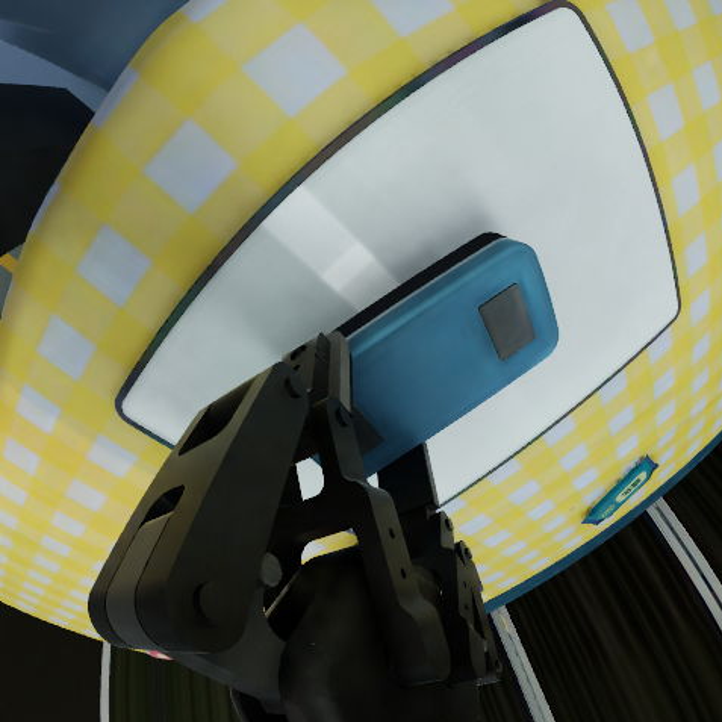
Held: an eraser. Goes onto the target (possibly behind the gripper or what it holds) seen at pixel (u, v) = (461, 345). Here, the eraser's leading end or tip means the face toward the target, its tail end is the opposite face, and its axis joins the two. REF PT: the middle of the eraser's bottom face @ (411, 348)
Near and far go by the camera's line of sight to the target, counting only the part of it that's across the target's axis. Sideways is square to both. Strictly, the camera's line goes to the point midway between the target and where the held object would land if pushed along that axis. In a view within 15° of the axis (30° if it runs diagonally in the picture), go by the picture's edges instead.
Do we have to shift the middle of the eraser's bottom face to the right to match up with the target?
yes
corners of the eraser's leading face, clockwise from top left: (261, 381), (497, 222), (534, 324), (338, 456)
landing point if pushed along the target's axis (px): (396, 321)

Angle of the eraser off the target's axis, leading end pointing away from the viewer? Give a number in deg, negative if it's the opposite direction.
1

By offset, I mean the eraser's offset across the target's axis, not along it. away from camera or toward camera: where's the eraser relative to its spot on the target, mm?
toward camera, 34 mm
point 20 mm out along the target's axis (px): (477, 367)

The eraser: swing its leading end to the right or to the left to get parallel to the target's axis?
right
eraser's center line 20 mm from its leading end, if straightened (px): (426, 376)

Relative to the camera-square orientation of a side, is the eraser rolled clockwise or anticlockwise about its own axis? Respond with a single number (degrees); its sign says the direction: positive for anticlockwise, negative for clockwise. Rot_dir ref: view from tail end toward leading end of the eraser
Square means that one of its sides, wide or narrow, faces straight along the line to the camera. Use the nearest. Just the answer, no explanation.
-4

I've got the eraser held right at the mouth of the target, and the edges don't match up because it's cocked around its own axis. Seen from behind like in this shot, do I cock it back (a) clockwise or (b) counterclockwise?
b

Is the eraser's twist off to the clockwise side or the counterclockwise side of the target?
clockwise
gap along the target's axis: 25 mm
